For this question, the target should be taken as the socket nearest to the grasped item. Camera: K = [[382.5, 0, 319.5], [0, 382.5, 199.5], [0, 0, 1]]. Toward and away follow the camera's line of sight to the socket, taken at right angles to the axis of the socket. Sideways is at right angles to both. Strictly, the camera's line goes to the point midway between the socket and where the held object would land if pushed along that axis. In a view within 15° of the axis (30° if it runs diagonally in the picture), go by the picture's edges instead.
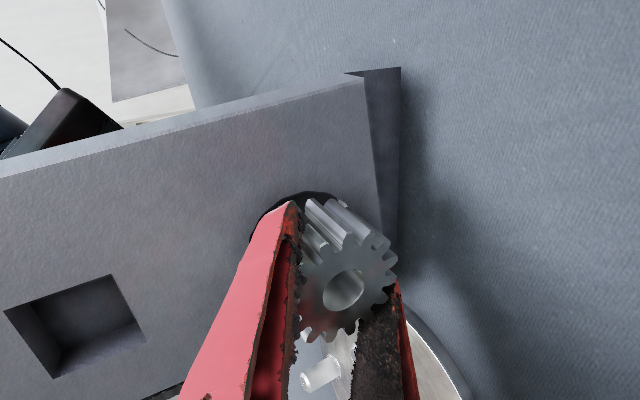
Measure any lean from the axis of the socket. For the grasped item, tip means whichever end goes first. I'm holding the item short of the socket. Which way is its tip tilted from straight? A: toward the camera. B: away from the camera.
A
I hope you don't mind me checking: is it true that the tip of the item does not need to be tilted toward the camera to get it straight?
Yes
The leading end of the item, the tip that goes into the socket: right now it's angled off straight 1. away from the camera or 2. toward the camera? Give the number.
2
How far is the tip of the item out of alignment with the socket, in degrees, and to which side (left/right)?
4 degrees, left
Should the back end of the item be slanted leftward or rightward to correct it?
It should be slanted leftward.
